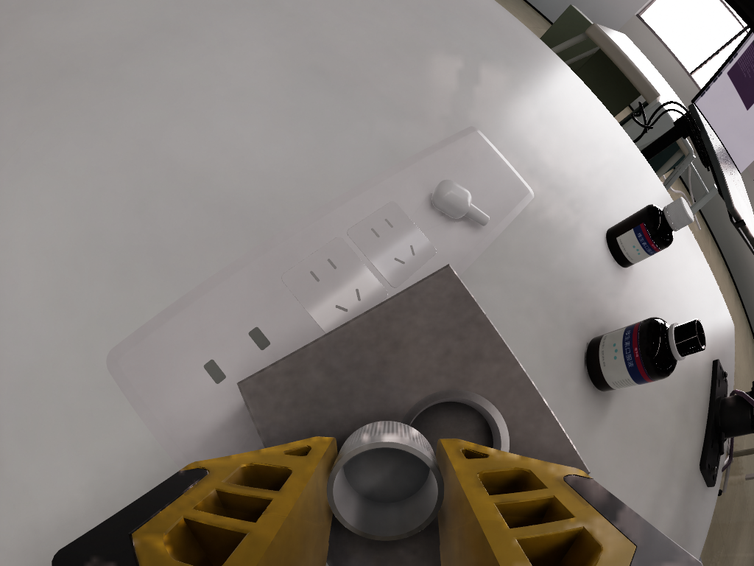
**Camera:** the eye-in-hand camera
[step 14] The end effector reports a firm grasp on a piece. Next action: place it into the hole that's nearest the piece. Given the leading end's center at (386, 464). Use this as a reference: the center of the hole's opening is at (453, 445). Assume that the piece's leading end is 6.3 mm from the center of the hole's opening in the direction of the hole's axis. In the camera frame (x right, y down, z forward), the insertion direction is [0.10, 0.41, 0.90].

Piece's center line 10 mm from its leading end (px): (386, 478)
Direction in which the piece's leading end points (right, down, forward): [0.04, 0.12, 0.99]
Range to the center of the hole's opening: 11.2 cm
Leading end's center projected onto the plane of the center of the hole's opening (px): (388, 462)
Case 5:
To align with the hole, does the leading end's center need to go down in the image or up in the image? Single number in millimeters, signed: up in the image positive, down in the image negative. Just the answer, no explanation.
4.7
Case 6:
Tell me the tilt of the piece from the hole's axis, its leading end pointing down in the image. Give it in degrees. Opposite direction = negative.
-17.7
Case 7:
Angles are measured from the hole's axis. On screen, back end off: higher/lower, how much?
Lower, 17.7°
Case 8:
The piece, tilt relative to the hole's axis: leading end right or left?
Left
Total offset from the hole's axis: 20.0 mm
